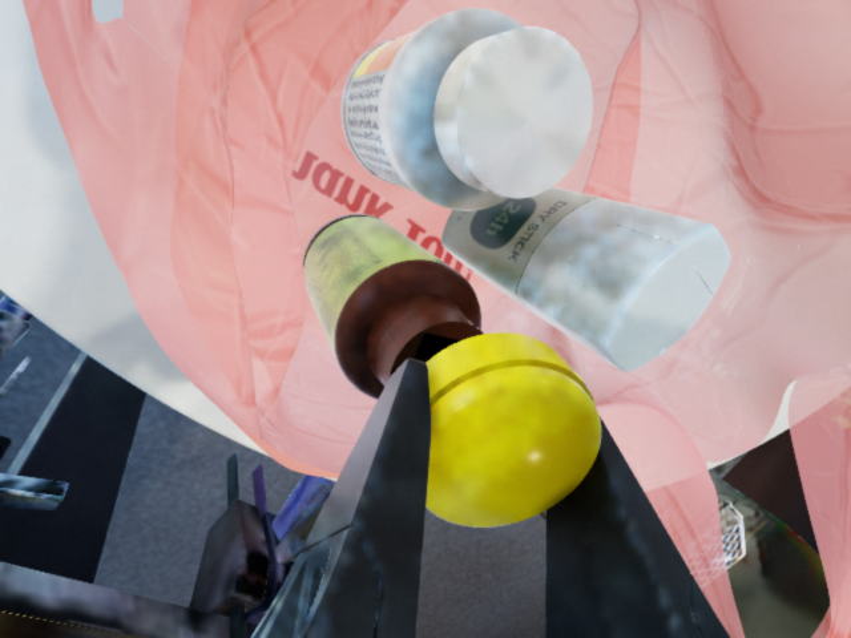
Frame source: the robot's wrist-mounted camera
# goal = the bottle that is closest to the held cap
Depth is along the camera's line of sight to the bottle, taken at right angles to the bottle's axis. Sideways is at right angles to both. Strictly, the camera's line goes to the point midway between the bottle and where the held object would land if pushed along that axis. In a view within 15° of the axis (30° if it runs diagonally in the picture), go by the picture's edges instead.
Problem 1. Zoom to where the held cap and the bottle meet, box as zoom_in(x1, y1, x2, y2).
zoom_in(320, 220, 640, 540)
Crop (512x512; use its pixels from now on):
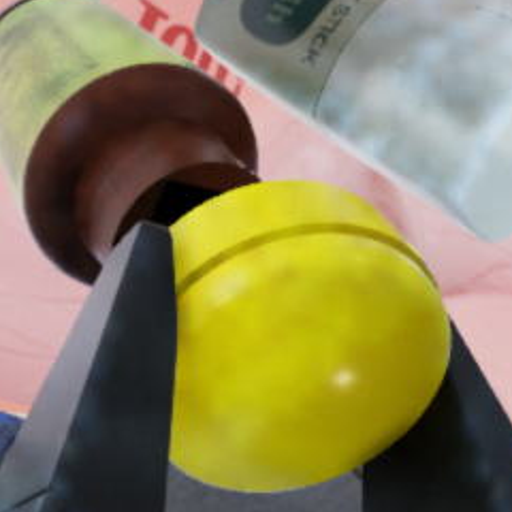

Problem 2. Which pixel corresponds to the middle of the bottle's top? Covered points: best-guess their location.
(198, 246)

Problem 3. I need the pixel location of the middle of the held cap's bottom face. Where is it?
(266, 306)

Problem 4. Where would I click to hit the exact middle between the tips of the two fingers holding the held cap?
(266, 276)

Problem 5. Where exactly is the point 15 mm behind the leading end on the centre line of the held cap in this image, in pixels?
(304, 386)

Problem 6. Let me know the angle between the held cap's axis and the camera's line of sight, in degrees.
43°

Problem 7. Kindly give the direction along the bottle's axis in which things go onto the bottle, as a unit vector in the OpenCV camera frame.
[-0.35, -0.38, 0.86]

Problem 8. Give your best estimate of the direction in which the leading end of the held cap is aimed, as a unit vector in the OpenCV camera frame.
[-0.19, -0.46, 0.87]

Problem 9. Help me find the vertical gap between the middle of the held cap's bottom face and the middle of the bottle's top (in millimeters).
26.3 mm

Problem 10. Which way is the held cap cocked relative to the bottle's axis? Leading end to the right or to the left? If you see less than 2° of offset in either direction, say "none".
Right

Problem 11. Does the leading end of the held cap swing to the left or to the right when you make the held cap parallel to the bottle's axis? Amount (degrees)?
Left, 10°

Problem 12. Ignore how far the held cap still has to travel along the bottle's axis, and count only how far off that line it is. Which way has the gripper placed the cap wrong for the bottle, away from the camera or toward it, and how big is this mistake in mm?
Toward the camera, 5.2 mm.

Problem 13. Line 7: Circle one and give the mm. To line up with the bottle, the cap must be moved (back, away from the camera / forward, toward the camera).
Back, away from the camera, 5.2 mm

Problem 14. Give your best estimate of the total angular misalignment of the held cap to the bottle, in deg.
11°
